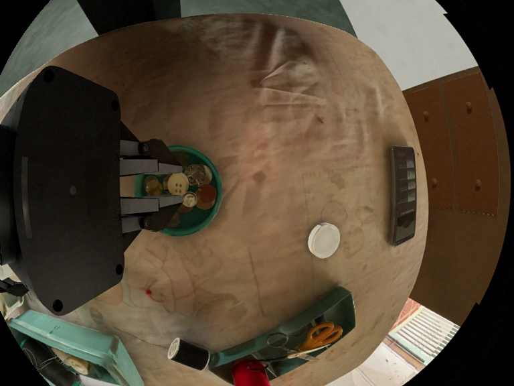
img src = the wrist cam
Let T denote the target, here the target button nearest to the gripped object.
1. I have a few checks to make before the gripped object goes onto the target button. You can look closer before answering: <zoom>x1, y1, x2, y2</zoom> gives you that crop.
<zoom>140, 130, 240, 230</zoom>
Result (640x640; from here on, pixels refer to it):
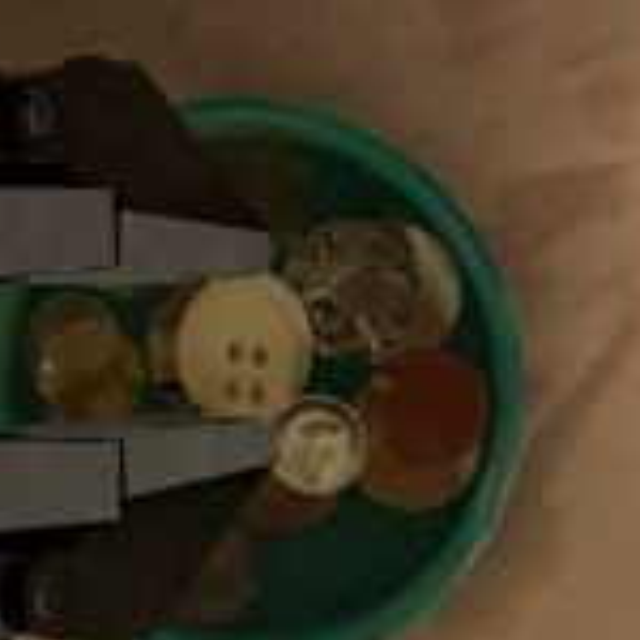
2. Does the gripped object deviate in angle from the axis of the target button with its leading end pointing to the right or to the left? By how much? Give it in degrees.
Hard to tell from this view: probably between 13 degrees left and 28 degrees right. I'd look again from closer, or from another side.
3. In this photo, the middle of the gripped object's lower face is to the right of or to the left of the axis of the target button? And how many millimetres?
right, 9 mm
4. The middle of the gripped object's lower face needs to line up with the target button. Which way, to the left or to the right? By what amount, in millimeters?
left, 9 mm
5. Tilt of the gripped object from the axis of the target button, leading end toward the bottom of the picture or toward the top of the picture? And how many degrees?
Can't tell exactly from this view: somewhere between 31 degrees up and 7 degrees down. I'd look again from closer, or from another side.
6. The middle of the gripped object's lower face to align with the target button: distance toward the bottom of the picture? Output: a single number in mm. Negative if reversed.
0
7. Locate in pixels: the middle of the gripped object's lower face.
[248, 349]
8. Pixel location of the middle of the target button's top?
[216, 349]
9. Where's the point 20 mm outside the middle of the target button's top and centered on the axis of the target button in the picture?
[192, 352]
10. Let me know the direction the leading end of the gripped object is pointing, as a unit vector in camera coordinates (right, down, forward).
[-0.05, -0.05, 1.00]
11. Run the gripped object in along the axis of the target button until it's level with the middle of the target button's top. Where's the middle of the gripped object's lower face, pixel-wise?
[273, 345]
